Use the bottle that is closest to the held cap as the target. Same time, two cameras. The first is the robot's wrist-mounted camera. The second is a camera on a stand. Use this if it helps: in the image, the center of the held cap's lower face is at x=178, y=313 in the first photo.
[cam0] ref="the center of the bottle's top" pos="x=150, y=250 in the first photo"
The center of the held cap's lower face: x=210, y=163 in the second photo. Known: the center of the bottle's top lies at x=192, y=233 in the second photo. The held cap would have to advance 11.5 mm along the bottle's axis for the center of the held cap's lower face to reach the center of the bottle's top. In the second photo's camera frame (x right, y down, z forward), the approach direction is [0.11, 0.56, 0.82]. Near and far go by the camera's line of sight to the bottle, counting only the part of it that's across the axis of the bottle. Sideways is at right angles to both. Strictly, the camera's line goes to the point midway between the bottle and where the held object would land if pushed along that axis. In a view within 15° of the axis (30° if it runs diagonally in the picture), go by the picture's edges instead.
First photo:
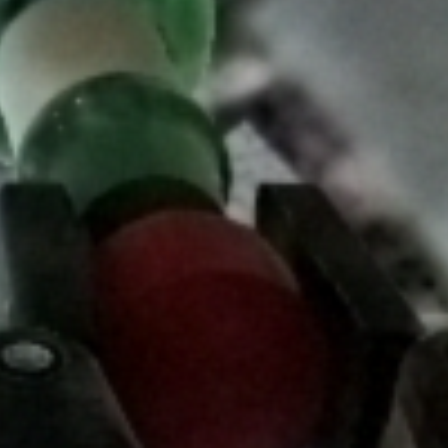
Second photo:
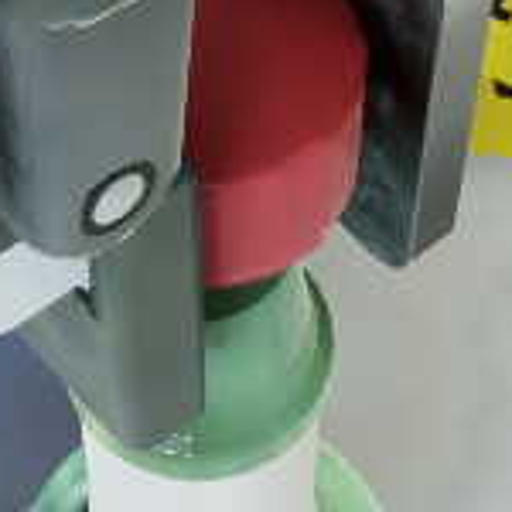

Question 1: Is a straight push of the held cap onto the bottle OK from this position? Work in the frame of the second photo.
Not yet. Shift the held cap 2 mm left. Then slide it straight on.
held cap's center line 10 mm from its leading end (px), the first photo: x=197, y=361
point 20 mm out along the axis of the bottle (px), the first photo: x=185, y=340
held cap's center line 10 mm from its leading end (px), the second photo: x=206, y=89
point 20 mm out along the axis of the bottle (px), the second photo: x=185, y=95
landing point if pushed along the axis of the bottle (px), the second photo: x=212, y=238
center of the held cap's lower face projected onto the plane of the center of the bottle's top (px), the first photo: x=159, y=263
